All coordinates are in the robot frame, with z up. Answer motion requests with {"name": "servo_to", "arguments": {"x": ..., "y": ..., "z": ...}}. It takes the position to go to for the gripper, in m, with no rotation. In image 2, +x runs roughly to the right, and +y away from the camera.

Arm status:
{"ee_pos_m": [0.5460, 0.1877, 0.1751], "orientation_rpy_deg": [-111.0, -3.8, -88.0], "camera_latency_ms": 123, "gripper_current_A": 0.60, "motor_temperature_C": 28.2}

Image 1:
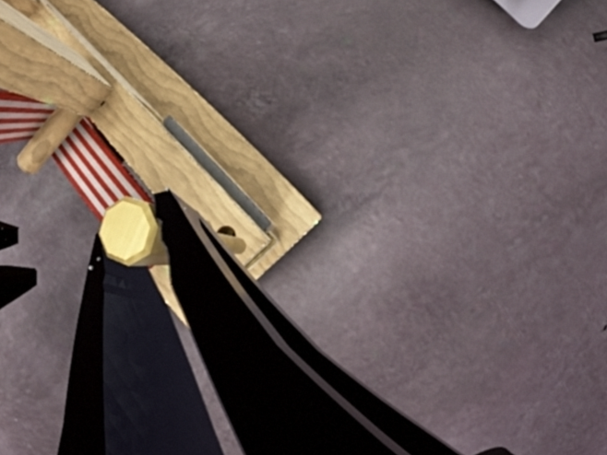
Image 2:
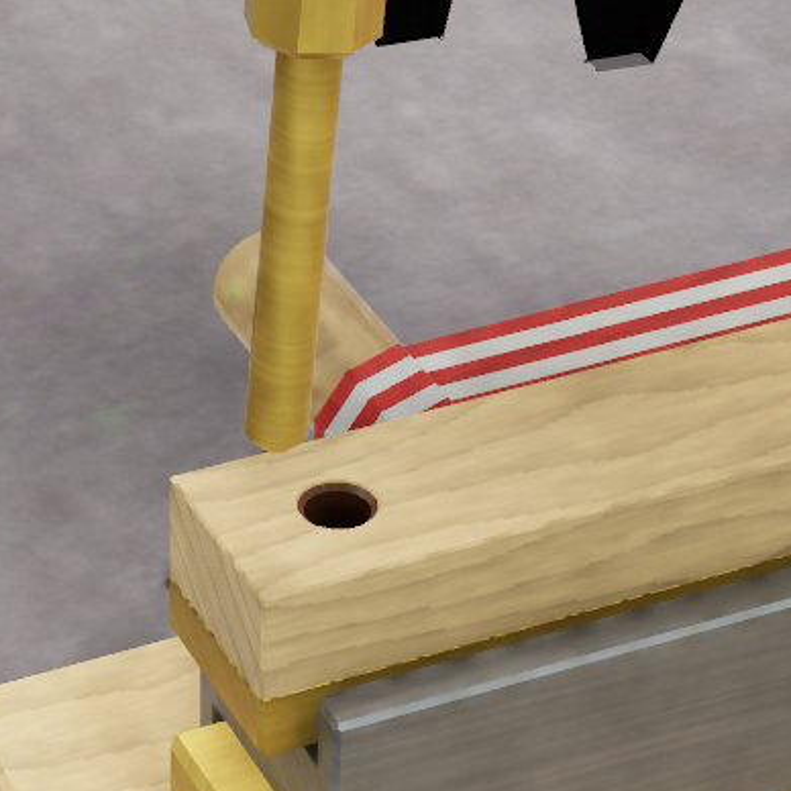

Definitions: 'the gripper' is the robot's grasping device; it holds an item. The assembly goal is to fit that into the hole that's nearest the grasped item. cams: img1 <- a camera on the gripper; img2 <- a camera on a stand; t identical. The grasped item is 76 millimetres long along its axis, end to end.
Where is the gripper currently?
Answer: [0.5460, 0.1877, 0.1751]
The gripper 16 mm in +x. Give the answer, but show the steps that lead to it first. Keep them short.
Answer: Now at [0.5460, 0.1877, 0.1751]
Move by [0.0160, 0.0000, 0.0000]
x: 0.5460 + 0.0160 = 0.5620
y: 0.1877 + 0.0000 = 0.1877
z: 0.1751 + 0.0000 = 0.1751
=> {"name": "servo_to", "arguments": {"x": 0.5620, "y": 0.1877, "z": 0.1751}}
